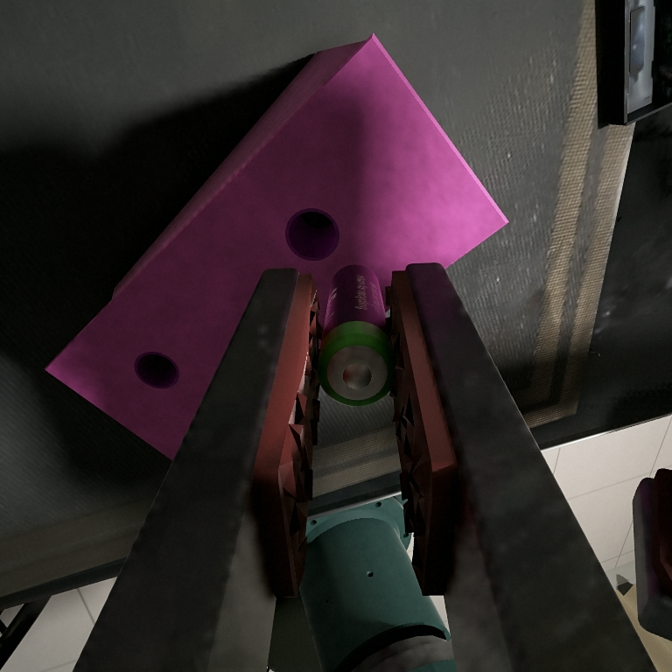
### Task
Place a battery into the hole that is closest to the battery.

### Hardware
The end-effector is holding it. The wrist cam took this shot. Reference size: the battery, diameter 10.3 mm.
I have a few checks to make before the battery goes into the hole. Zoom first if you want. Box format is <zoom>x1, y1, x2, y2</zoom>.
<zoom>270, 160, 520, 410</zoom>
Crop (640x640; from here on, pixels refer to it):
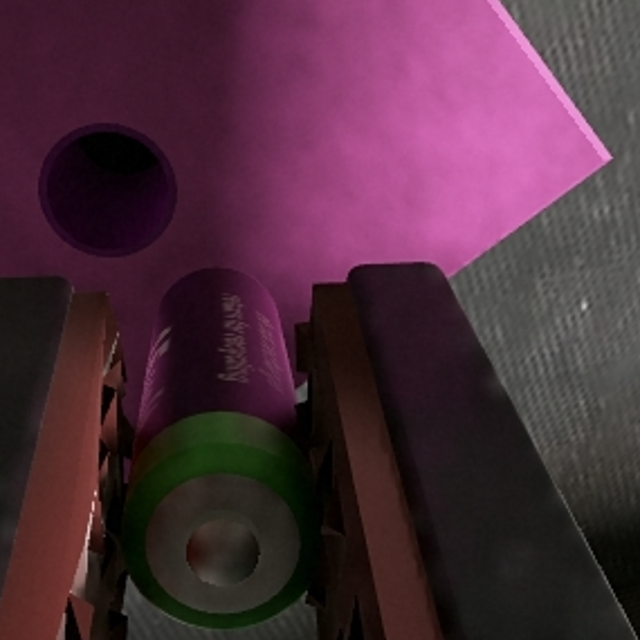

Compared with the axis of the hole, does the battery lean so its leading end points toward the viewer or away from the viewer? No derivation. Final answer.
Away

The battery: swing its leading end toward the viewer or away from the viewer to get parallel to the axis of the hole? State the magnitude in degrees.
Toward, 10 degrees

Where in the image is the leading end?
(216, 326)

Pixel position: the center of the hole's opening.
(107, 192)

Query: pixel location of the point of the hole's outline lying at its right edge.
(168, 200)

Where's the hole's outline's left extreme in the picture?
(46, 183)

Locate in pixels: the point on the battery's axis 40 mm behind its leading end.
(221, 519)

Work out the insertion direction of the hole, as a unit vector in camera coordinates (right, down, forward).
[0.04, -0.51, 0.86]

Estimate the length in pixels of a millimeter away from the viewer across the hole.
9.0

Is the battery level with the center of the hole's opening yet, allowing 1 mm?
No

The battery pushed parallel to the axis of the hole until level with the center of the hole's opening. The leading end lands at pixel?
(218, 196)

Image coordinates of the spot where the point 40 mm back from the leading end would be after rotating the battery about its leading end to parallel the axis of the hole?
(212, 633)
